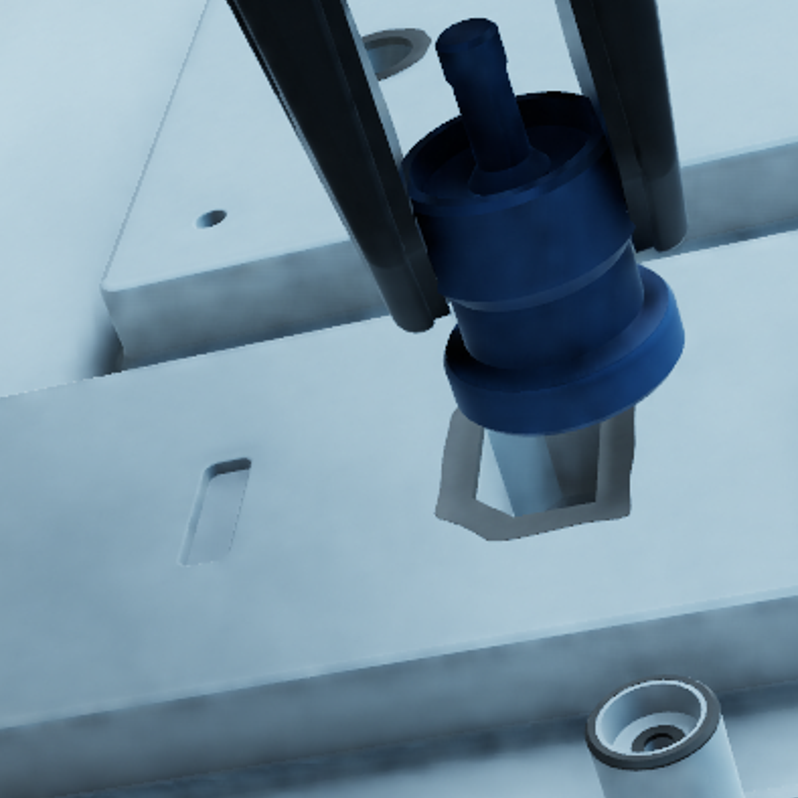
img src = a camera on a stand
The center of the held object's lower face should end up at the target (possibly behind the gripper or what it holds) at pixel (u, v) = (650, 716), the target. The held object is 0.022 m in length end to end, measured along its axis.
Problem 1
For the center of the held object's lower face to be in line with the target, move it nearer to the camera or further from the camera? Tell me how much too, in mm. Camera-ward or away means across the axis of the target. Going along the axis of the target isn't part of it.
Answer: Nearer, 6 mm
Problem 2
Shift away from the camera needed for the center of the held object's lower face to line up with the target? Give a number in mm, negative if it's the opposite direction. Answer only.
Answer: -6
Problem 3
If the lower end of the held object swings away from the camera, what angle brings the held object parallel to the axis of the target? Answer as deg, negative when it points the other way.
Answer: 0
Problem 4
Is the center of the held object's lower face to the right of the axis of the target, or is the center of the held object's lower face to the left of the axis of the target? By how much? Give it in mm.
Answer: Right, 1 mm
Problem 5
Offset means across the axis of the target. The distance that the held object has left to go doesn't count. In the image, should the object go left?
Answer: Yes
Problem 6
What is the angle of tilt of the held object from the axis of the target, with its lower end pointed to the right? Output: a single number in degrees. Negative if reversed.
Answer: 1
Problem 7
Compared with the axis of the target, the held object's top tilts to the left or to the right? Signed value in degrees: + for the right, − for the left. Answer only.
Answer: -1
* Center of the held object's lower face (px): [570, 369]
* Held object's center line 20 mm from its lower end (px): [473, 58]
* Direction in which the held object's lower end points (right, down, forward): [0.31, 0.75, 0.58]
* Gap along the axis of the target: 21 mm
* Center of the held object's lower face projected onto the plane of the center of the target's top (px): [653, 651]
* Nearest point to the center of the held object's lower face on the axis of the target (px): [564, 430]
